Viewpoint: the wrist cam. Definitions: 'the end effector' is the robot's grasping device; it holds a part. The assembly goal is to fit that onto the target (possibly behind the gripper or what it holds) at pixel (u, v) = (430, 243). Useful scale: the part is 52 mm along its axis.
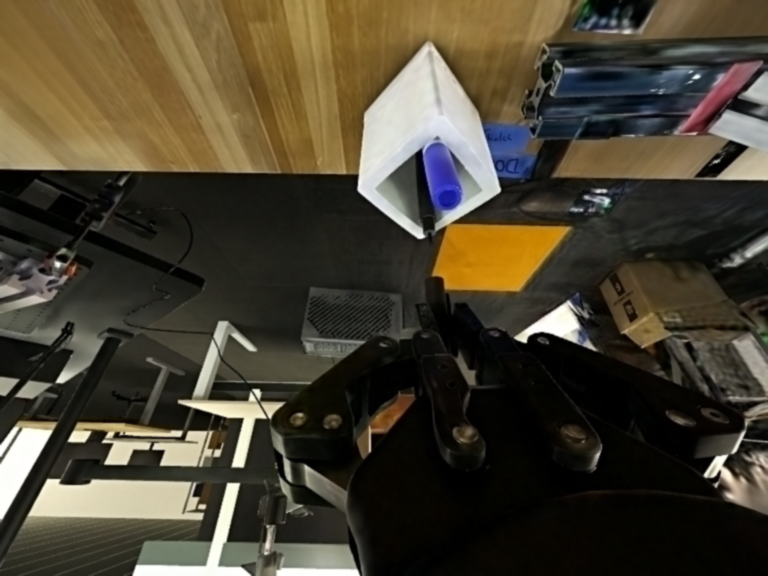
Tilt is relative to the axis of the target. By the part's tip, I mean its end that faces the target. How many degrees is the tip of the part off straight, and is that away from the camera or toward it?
9°, toward the camera
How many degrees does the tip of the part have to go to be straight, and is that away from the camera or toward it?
9°, away from the camera
